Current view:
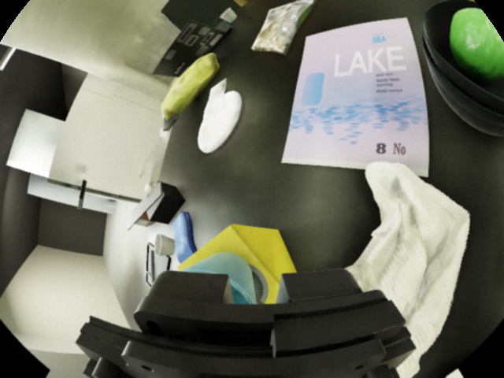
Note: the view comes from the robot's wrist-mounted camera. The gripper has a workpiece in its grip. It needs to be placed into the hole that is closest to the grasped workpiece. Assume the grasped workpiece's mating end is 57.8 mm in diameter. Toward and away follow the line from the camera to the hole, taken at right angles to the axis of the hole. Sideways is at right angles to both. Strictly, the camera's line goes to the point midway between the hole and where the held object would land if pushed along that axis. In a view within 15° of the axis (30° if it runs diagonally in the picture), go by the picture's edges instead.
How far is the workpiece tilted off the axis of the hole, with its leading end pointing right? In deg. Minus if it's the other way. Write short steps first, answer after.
Leading end at [227, 274]
10 mm back along its center line: [225, 278]
If it were straight, that would be at [225, 277]
The difference has a component of 0.0 px left
At about 0.96 px/mm, that's 0.0 / 0.96 = 0.0 mm
Its back end leans asin(0.0 / 10) = 0° that way
So: 0

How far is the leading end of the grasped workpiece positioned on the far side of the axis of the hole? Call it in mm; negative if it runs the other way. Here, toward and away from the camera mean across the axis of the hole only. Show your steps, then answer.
Leading end at [227, 274], hole at [237, 290]
Gap along the axis ≈ 3.0 mm
Pushed straight in, it lands at [227, 274]
Its miss has a component of 11.6 px toward the camera
Scale that way ≈ 0.8 px/mm
Offset = 11.6 / 0.8 = 14.5 mm
So: -14.5

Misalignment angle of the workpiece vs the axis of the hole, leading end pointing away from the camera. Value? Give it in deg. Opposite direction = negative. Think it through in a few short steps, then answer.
Leading end at [227, 274]
10 mm back along its center line: [225, 278]
If it were straight, that would be at [225, 277]
The difference has a component of 0.9 px away from the camera
At about 0.86 px/mm, that's 0.9 / 0.86 = 1.0 mm
Its back end leans asin(1.0 / 10) = 6° that way, so its leading end points toward the camera
So: -6

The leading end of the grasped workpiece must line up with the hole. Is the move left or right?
right

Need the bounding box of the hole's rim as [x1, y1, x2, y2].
[211, 266, 263, 312]

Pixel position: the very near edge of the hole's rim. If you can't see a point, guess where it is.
[246, 268]

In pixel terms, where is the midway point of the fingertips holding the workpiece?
[253, 305]

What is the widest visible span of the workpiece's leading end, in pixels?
50 px

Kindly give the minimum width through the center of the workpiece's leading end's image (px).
43 px

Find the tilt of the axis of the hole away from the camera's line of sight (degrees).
24°

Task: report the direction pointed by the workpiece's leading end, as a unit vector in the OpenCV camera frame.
[0.10, 0.00, 1.00]
